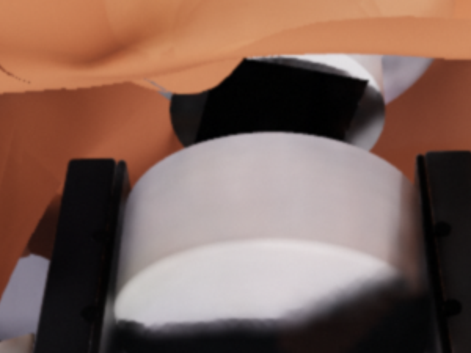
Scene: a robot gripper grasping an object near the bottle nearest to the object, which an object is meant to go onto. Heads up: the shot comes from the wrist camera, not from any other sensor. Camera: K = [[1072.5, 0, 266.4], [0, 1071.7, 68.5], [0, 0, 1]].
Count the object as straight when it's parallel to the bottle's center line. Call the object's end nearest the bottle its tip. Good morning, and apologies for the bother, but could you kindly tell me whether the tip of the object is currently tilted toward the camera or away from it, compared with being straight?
Toward

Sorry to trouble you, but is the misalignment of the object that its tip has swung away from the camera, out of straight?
No

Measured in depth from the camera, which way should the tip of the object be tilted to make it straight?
Away from the camera
